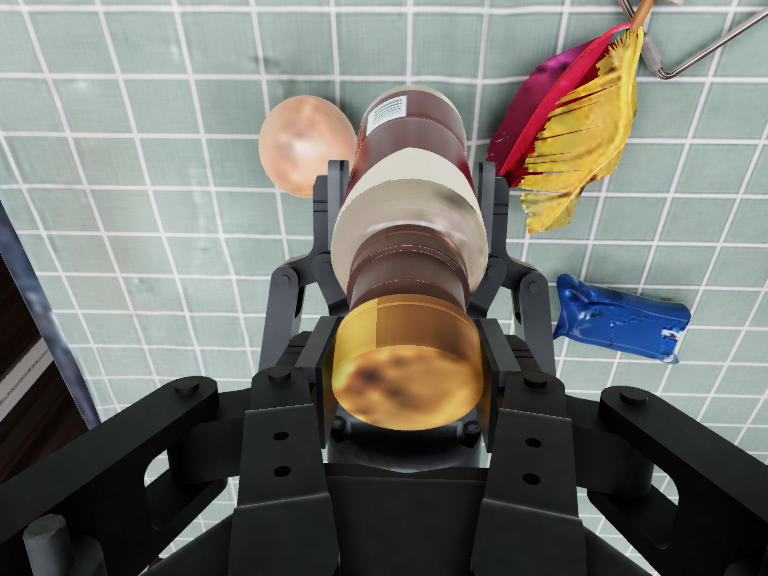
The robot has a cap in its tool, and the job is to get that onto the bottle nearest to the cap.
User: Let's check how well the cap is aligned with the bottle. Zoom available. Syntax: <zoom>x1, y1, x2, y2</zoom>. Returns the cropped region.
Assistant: <zoom>320, 220, 540, 440</zoom>
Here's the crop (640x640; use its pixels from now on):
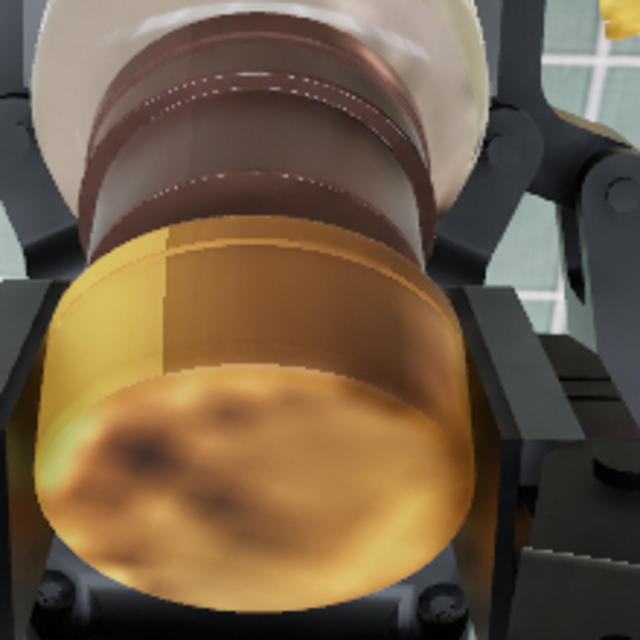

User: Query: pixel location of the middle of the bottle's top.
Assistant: [253, 316]

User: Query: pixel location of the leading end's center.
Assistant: [254, 359]

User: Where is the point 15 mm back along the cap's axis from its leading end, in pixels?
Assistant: [253, 490]

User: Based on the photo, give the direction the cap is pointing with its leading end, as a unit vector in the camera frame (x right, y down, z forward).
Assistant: [0.04, -0.70, 0.71]

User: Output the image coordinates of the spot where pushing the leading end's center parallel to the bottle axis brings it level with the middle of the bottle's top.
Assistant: [254, 319]

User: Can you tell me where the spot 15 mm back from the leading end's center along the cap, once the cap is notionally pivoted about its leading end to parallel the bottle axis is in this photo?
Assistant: [253, 472]

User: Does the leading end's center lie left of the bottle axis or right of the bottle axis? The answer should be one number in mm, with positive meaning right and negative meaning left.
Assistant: 0

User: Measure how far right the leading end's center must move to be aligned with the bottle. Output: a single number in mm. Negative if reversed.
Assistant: 0

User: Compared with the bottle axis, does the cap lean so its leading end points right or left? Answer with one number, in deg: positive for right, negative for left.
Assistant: 0

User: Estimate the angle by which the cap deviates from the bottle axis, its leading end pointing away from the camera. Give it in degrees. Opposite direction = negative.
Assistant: -10
